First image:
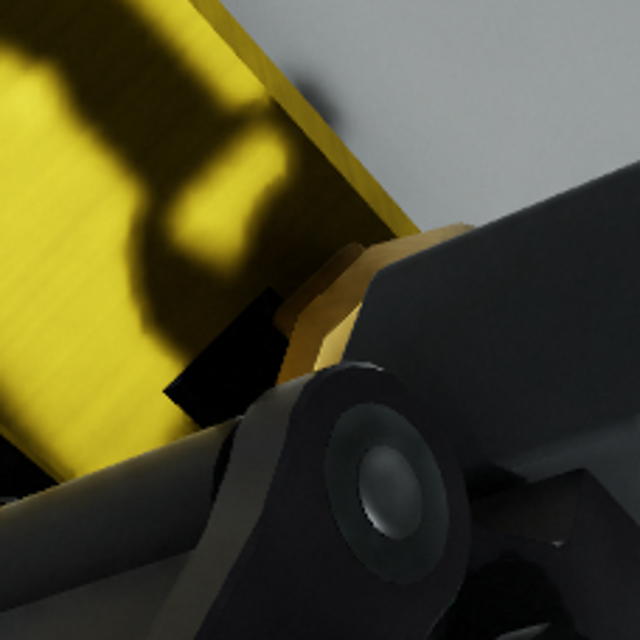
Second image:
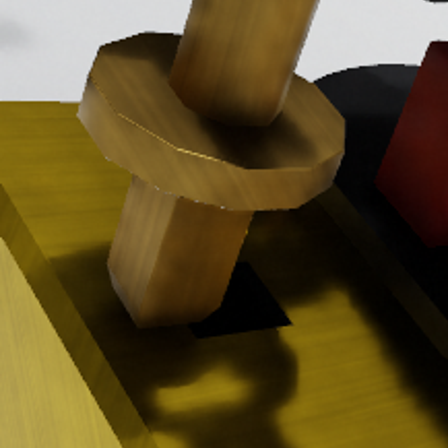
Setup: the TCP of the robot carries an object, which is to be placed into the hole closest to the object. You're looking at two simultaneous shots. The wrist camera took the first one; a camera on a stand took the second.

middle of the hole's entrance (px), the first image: [264, 386]
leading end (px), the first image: [335, 308]
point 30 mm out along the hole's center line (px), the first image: [404, 526]
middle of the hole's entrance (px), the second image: [223, 298]
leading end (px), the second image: [157, 305]
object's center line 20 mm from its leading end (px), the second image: [206, 155]
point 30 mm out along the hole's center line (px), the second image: [299, 77]
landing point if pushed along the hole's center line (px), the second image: [155, 312]
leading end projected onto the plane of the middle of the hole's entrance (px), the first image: [331, 305]

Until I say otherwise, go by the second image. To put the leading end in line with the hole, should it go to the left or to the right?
right

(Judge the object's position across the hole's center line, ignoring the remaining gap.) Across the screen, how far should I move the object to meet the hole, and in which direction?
6 mm to the right

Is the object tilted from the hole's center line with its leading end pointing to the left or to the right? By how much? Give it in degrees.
1 deg left

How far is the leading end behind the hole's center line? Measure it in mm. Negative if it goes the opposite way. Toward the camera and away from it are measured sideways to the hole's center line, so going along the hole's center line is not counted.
-6

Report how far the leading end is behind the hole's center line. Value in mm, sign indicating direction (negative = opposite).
-6

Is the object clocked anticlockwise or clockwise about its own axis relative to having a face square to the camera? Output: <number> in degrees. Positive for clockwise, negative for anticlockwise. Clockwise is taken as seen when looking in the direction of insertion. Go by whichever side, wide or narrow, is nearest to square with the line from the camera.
-33

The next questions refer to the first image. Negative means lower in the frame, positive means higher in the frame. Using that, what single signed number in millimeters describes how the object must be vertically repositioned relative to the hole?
-6 mm

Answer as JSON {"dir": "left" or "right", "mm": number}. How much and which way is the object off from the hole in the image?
{"dir": "right", "mm": 6}

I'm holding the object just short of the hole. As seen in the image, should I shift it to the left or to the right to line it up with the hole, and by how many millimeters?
To the left, 6 mm

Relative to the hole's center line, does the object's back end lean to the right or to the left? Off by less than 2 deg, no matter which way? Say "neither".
neither
